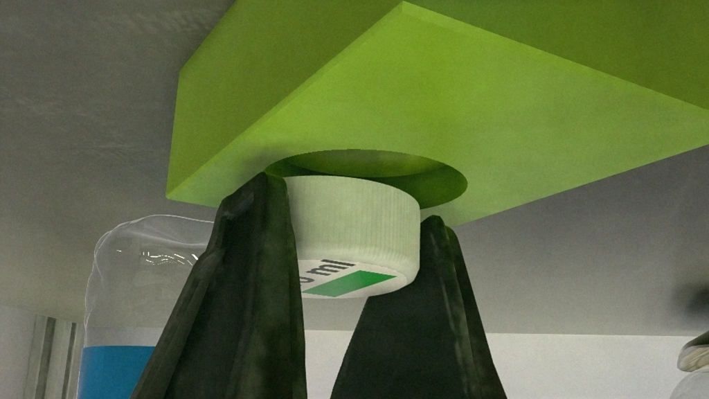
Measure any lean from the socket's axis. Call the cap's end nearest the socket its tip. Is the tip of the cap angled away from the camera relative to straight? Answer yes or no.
yes

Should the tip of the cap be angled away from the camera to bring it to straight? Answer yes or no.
no

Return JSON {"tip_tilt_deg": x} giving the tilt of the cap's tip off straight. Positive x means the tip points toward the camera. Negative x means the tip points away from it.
{"tip_tilt_deg": -2.9}

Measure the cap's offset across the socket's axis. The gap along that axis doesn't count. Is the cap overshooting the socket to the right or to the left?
left

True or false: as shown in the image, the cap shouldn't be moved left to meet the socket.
True
